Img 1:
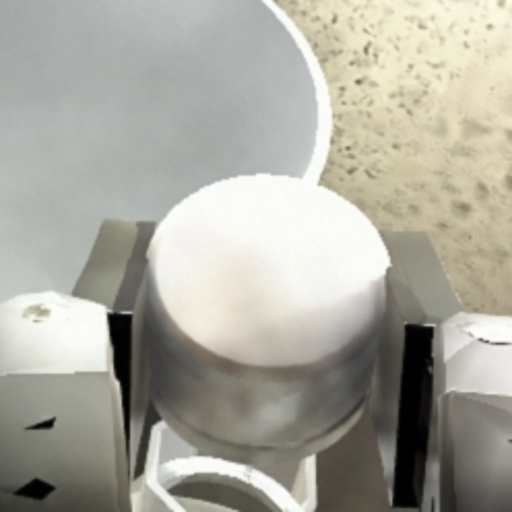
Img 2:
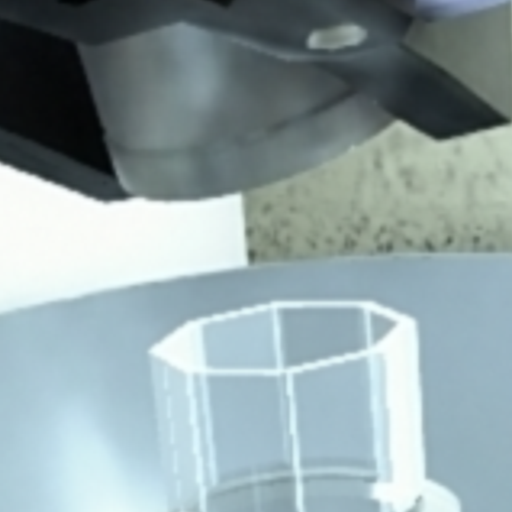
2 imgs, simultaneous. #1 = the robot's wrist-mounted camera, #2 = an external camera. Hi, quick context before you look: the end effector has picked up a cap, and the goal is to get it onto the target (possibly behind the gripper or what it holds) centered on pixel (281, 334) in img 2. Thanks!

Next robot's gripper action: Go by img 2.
Swing the cap's back end 12° to the right and 12° away from the viewer, pivoting on its lower end. Move the cap 1.9 mm toward the viewer. Then guide it straight on.
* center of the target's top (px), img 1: [233, 464]
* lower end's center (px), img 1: [259, 357]
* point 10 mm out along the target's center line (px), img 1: [245, 419]
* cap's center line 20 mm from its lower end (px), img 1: [267, 276]
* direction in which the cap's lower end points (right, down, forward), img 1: [-0.02, 0.59, 0.81]
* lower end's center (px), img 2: [274, 121]
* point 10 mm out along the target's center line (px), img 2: [273, 234]
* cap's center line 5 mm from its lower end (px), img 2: [258, 72]
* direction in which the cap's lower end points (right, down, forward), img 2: [0.36, 0.77, 0.53]
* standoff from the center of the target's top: 20.4 mm
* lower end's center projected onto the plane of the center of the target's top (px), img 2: [290, 328]
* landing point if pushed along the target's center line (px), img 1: [234, 452]

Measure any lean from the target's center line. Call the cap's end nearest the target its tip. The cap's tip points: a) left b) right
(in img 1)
b

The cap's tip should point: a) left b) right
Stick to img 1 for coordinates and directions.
a
